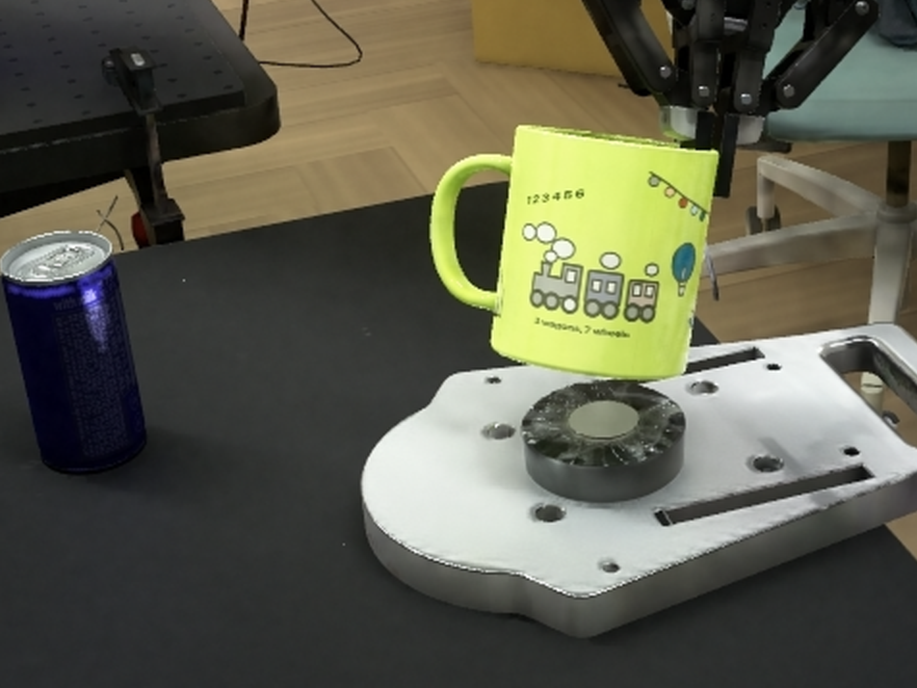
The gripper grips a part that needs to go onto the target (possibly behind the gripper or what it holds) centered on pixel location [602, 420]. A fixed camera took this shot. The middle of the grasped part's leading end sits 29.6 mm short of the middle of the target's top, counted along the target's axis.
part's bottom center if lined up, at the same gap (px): [600, 362]
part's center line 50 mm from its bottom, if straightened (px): [582, 256]
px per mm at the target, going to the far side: 1.2

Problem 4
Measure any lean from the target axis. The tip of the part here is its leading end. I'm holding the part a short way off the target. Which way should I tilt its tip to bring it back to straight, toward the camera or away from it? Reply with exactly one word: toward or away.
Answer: away
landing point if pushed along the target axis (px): [589, 418]
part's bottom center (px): [587, 360]
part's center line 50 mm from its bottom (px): [603, 245]
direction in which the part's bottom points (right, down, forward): [-0.12, 0.98, 0.15]
